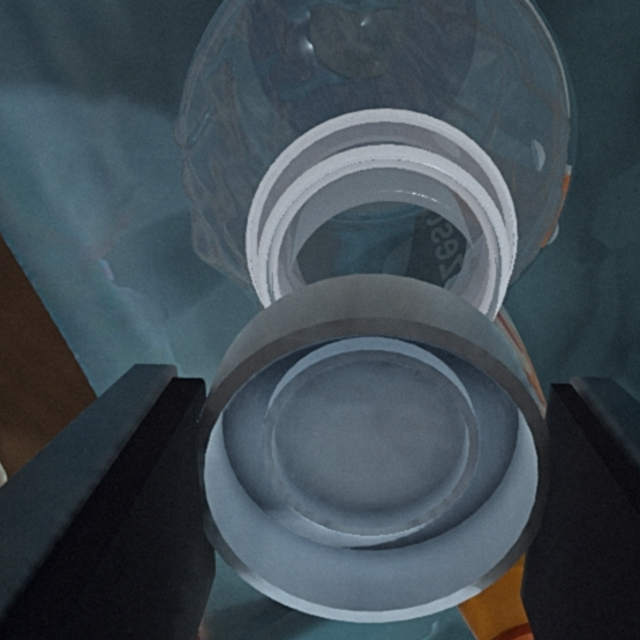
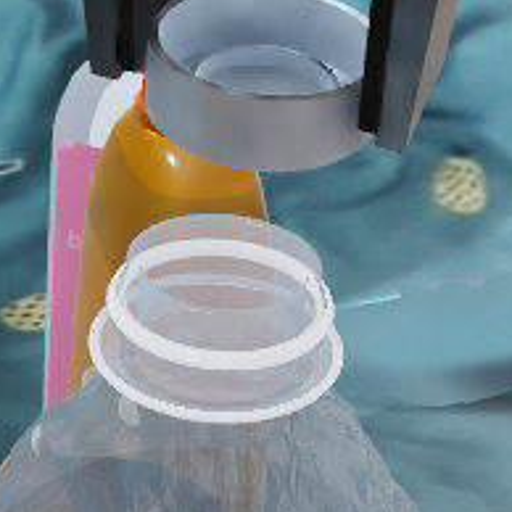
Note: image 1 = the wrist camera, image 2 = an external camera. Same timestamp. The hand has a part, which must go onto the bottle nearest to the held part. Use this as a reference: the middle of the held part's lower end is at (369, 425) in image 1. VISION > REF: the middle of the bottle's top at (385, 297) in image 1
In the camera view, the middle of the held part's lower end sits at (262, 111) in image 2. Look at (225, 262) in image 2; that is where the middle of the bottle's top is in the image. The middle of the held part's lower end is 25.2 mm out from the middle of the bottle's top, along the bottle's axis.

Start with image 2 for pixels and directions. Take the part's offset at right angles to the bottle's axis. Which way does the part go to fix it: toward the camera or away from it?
Toward the camera, 2.0 mm.
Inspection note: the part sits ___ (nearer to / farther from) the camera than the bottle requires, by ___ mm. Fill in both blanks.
Farther from, 2.0 mm
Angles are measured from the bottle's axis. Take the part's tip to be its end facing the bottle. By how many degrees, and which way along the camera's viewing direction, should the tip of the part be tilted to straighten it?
6° toward the camera
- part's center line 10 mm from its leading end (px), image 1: (370, 476)
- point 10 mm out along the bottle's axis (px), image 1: (388, 334)
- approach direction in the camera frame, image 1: [0.00, -0.60, 0.80]
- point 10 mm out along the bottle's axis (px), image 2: (231, 205)
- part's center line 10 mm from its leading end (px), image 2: (267, 51)
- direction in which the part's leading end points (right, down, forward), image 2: [-0.13, 0.82, 0.56]
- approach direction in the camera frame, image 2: [-0.14, 0.87, 0.47]
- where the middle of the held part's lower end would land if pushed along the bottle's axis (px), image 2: (246, 257)
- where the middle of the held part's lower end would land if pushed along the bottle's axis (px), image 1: (365, 316)
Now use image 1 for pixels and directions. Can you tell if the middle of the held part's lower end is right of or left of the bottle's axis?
left
